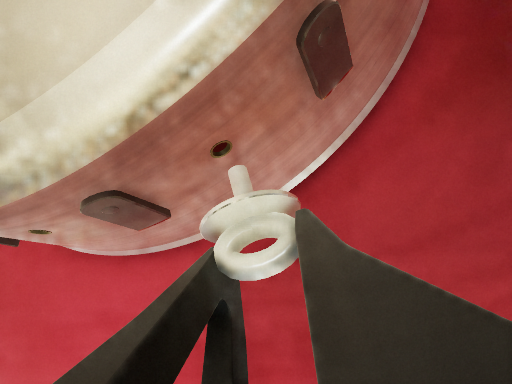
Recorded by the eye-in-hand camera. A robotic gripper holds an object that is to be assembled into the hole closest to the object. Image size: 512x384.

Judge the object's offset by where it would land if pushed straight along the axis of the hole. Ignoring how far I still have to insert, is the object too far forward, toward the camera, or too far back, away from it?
It's too far forward.

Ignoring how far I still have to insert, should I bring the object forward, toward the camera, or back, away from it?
I should bring it back.

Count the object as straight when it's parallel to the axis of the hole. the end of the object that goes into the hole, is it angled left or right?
right

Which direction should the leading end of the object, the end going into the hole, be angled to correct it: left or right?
left

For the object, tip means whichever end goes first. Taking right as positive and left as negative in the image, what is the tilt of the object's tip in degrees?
12°

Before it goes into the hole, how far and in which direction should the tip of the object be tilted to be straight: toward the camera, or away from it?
4° toward the camera
